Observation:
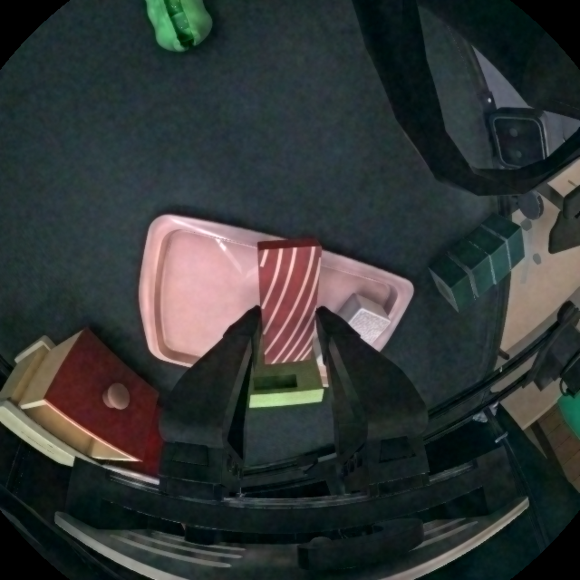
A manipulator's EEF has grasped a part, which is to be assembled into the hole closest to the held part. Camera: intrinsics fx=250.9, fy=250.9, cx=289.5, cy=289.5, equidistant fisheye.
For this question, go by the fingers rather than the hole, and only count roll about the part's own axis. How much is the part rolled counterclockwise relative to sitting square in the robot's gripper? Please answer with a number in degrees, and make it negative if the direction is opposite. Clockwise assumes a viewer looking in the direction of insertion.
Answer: +10
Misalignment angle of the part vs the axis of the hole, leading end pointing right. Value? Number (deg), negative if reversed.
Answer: -1
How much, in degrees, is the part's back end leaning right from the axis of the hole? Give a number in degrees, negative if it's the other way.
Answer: +1
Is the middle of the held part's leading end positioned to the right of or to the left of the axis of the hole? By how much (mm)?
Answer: right, 8.2 mm
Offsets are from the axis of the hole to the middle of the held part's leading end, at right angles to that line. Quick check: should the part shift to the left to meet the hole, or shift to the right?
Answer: It should shift to the left.
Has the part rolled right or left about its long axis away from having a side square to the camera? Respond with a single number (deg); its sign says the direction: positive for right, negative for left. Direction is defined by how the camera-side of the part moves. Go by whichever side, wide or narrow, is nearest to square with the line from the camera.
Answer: +11
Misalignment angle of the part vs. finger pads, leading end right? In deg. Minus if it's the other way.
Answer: 0
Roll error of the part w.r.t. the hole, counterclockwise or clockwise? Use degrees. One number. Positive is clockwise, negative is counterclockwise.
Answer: -5
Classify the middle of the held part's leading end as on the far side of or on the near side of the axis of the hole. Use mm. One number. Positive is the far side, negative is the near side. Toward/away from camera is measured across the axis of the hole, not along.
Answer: +4.0
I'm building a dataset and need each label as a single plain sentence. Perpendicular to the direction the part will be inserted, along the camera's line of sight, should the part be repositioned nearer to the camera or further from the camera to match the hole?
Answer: It should be repositioned nearer to the camera.
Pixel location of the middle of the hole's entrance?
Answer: (274, 382)
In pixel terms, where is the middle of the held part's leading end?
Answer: (286, 356)
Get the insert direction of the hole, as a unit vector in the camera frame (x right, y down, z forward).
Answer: [0.00, 0.83, 0.56]
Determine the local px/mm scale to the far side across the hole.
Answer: 1.2
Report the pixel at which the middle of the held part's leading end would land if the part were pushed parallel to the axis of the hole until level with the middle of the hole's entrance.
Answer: (287, 377)
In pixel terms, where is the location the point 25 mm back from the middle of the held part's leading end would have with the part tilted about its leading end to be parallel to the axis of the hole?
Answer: (286, 326)
